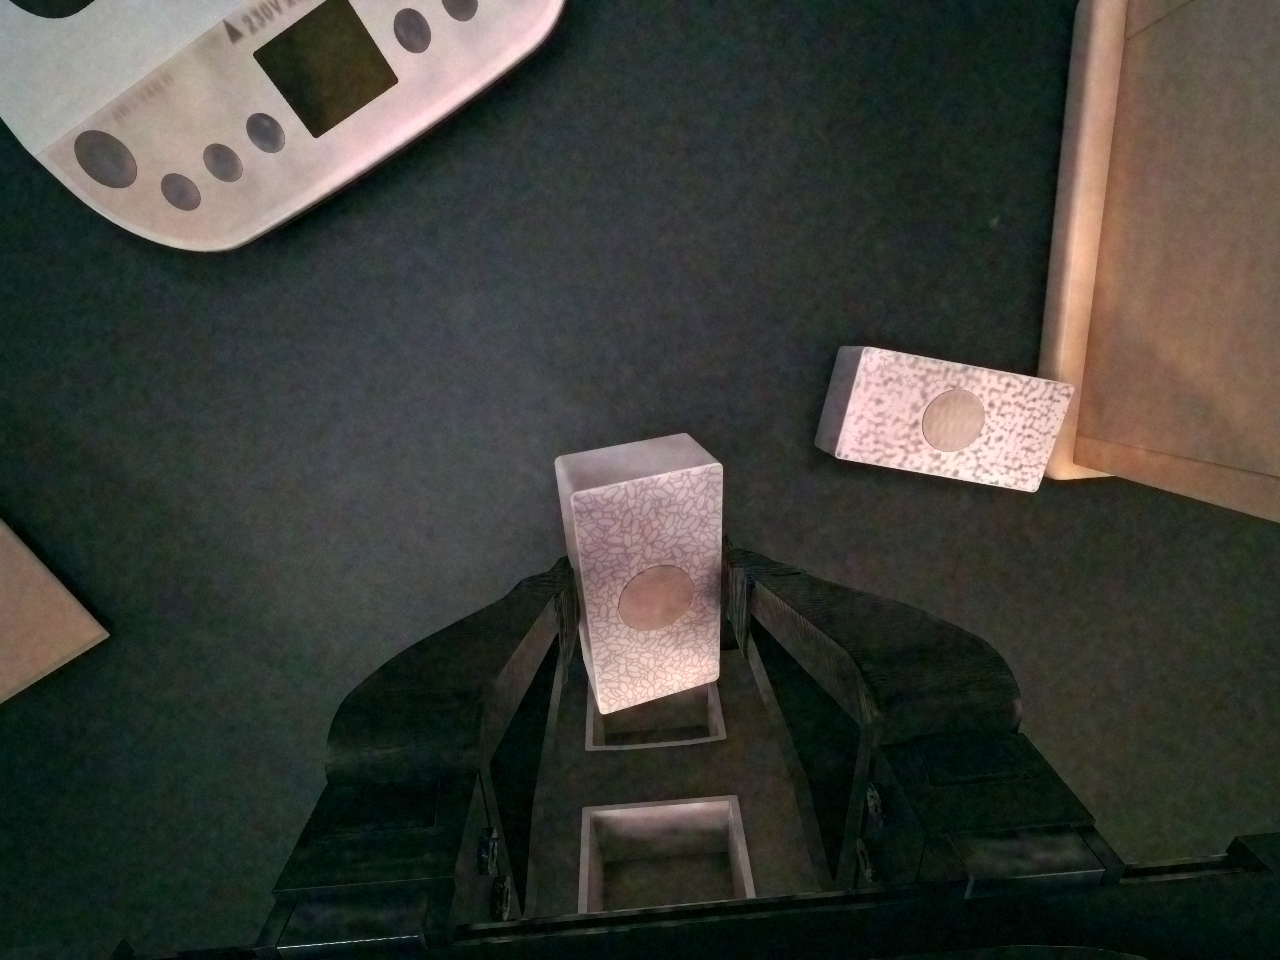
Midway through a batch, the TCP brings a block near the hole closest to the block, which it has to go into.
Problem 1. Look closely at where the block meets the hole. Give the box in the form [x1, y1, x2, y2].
[390, 310, 890, 810]
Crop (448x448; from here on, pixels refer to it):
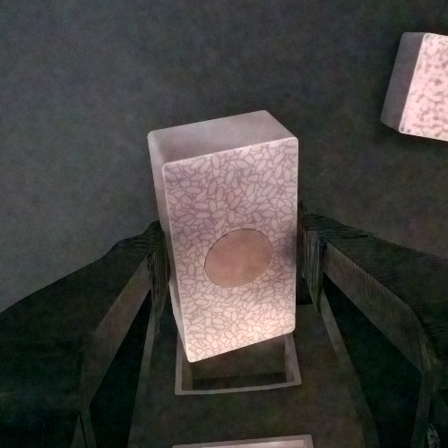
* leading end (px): [233, 323]
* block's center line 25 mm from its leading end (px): [228, 265]
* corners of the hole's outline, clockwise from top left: [183, 332], [284, 323], [295, 383], [181, 392]
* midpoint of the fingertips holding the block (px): [229, 224]
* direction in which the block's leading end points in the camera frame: [0.06, 0.89, 0.46]
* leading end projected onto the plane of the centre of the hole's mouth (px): [236, 353]
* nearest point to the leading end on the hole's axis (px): [232, 326]
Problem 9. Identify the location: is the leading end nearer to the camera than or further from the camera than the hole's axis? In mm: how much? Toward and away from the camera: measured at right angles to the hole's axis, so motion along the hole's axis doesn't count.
further, 0.9 mm
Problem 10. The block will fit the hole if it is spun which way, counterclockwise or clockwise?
clockwise
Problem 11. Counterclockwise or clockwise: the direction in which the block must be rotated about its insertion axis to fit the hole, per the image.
clockwise
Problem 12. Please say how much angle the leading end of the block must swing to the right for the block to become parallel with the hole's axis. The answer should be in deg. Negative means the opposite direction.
1
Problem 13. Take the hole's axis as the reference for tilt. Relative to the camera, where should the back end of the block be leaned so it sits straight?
Toward the camera
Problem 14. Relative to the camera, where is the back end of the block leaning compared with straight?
Away from the camera
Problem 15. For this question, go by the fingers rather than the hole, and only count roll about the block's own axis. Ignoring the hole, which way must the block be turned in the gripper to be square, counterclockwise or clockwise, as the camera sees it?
It must be turned clockwise in the gripper.
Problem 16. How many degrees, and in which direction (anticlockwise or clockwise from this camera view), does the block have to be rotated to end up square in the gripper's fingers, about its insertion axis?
15°, clockwise
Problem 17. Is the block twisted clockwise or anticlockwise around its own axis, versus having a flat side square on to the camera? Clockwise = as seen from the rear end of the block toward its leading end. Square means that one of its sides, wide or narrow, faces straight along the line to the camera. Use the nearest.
anticlockwise
